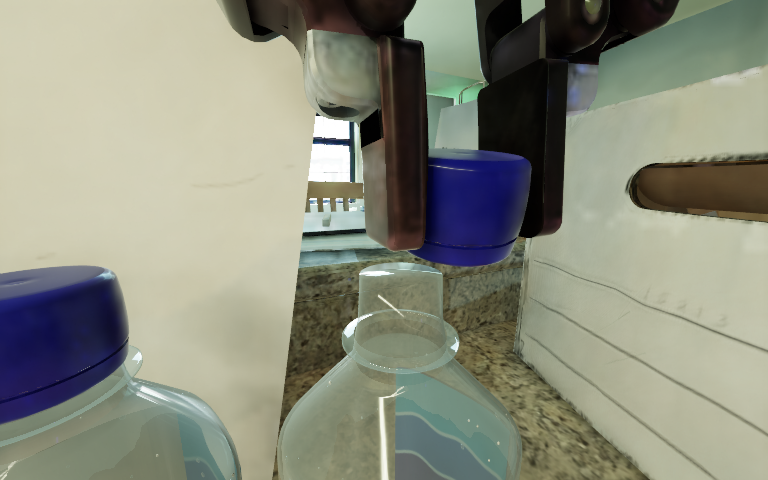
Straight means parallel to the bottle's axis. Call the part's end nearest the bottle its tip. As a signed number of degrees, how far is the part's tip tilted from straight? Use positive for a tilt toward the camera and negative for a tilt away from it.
-11.4°

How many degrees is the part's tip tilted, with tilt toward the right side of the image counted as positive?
-3.4°

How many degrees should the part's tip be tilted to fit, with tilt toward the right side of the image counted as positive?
3.4°

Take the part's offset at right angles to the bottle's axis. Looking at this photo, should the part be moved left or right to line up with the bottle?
It should be moved left.

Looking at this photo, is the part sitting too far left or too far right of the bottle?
It's sitting too far right.

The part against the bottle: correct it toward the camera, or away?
away

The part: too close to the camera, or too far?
Too close
